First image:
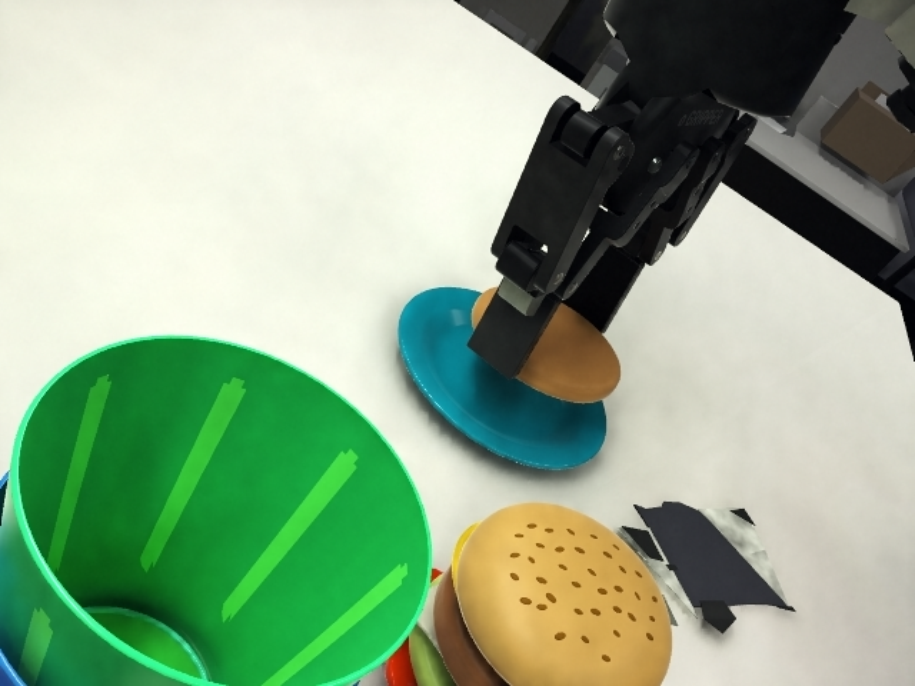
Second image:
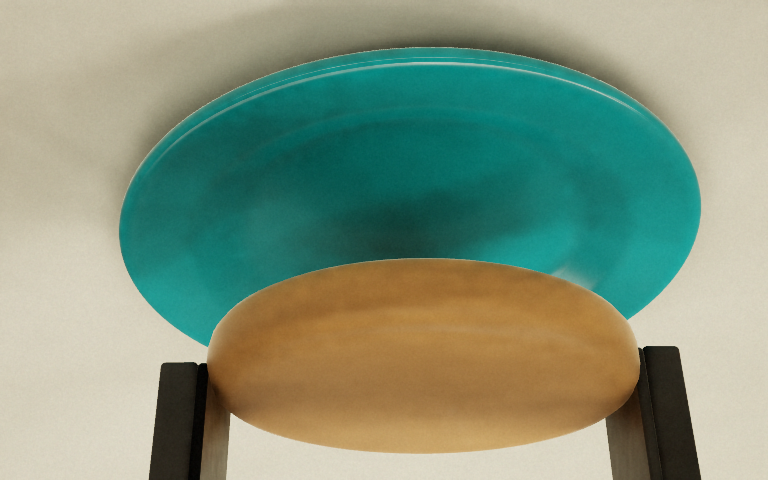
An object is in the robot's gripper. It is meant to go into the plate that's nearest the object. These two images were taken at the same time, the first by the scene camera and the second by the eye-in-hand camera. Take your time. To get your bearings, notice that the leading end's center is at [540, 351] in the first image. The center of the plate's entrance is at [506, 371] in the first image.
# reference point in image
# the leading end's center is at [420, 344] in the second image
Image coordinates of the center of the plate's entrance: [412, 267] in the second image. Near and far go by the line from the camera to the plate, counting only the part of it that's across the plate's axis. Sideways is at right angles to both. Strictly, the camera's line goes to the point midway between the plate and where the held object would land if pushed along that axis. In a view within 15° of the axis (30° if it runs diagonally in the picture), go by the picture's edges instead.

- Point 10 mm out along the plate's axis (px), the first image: [518, 354]
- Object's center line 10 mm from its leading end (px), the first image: [552, 332]
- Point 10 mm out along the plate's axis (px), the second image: [415, 316]
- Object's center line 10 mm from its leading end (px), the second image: [421, 405]
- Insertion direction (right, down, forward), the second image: [-0.03, -0.82, 0.57]
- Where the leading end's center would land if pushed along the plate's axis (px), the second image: [414, 247]
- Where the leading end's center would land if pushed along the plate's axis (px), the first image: [516, 382]

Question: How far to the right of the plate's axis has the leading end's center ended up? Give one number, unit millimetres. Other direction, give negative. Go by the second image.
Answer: +1

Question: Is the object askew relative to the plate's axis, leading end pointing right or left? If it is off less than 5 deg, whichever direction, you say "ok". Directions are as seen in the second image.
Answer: ok

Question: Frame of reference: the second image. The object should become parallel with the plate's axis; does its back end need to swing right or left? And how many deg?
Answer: Right, 2.7 deg

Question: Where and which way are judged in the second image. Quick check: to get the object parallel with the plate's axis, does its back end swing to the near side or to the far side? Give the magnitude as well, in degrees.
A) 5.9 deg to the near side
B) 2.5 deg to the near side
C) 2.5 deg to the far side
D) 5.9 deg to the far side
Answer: A

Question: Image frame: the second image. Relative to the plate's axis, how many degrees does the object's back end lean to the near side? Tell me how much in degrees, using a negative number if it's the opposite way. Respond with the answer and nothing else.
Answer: -5.9

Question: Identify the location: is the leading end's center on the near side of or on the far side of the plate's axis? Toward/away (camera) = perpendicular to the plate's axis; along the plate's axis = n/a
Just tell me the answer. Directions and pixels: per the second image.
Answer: Near side

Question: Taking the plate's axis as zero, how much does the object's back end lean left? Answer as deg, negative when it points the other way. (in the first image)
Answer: +5.3

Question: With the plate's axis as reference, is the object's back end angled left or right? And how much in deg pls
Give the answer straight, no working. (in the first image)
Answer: Left, 5.3 deg

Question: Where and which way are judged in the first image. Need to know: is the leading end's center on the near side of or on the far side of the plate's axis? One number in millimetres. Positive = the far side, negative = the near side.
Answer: -2

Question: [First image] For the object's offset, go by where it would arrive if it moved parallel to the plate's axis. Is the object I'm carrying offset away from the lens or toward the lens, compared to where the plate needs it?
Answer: It's offset toward the lens.
